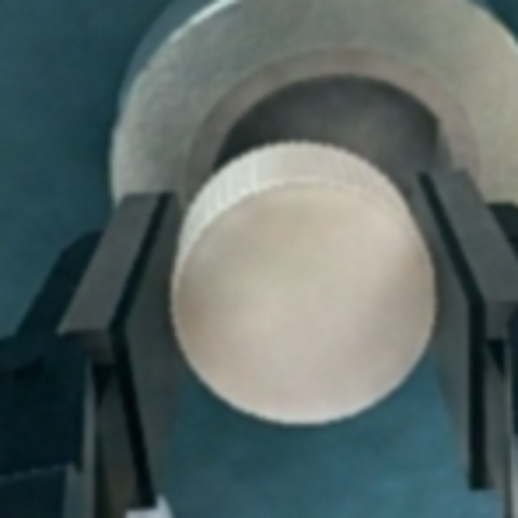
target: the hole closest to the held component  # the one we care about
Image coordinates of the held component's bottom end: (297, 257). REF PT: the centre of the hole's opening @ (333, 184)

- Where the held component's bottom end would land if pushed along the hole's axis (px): (289, 201)
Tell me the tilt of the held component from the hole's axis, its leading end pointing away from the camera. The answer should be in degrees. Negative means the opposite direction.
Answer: +18
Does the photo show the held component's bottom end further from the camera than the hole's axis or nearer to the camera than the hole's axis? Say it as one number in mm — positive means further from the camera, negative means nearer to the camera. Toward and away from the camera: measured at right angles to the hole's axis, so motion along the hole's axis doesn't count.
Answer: +1.6
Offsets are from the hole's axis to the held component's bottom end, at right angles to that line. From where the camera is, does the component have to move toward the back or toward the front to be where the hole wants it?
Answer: front
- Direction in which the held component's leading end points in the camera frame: [-0.03, -0.24, 0.97]
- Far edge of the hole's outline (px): (349, 277)
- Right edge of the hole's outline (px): (453, 162)
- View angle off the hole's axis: 34°
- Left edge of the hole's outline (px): (214, 206)
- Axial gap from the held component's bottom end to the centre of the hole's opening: 13.7 mm
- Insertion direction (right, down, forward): [-0.07, -0.53, 0.85]
